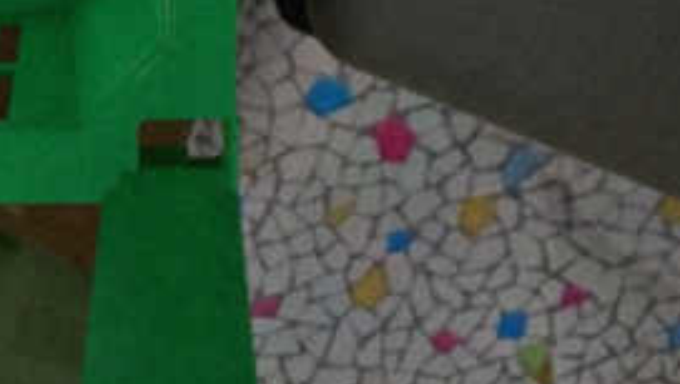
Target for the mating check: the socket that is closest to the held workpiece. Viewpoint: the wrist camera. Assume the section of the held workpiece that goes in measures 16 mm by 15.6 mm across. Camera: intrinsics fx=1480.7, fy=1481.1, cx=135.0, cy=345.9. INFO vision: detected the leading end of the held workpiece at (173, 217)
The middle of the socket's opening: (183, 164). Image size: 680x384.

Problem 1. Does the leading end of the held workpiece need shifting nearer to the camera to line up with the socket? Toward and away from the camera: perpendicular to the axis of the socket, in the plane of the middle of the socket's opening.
No
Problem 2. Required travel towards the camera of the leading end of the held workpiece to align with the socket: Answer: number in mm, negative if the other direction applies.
-4.6
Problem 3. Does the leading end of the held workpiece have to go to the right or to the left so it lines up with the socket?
Right
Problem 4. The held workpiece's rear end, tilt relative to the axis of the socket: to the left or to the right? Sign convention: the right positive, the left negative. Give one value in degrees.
-1
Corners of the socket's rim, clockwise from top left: (136, 119), (231, 118), (230, 207), (137, 208)
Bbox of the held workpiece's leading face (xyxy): [119, 167, 225, 265]
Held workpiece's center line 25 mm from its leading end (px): (173, 288)
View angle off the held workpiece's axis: 23 deg
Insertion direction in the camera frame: [0.01, -0.45, 0.89]
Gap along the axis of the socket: 35.2 mm
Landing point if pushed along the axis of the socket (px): (169, 139)
